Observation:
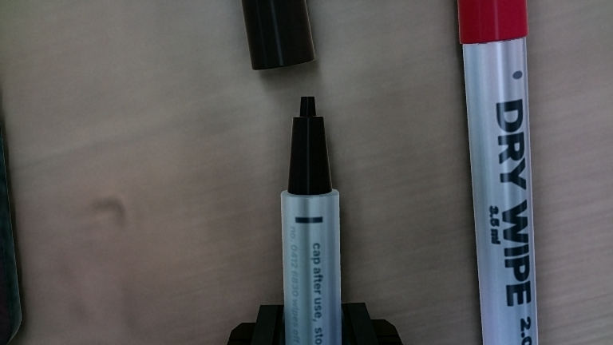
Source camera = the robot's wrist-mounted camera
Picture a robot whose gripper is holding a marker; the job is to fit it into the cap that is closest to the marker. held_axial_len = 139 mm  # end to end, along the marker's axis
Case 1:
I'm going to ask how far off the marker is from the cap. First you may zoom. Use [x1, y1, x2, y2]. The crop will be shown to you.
[210, 20, 390, 200]
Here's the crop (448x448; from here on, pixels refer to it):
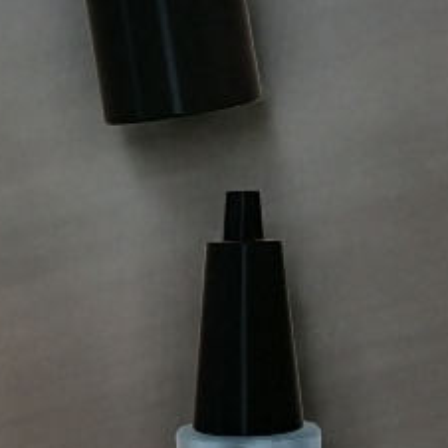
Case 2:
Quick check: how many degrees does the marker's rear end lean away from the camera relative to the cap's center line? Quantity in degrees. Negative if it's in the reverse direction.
-7
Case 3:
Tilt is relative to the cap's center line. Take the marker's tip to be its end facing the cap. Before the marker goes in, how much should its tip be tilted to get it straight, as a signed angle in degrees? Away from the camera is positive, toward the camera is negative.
-7°
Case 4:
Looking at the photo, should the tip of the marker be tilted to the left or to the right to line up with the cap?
To the left.
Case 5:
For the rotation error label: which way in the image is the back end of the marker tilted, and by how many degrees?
Left, 8°
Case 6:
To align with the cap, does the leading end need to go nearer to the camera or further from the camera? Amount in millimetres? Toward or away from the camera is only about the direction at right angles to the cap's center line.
Hard to tell from this view: probably between 6 mm nearer and 10 mm further. I'd look again from closer, or from another side.
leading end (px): (242, 191)
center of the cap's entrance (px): (183, 112)
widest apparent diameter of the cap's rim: 137 px
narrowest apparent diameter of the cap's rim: 8 px
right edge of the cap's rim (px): (251, 100)
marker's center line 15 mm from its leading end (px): (245, 335)
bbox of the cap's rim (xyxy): [116, 100, 251, 124]
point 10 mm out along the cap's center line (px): (199, 207)
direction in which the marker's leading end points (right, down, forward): [-0.02, -0.99, -0.13]
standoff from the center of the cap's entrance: 9 mm
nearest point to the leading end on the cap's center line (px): (197, 195)
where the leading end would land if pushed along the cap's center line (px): (228, 105)
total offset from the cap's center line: 5 mm
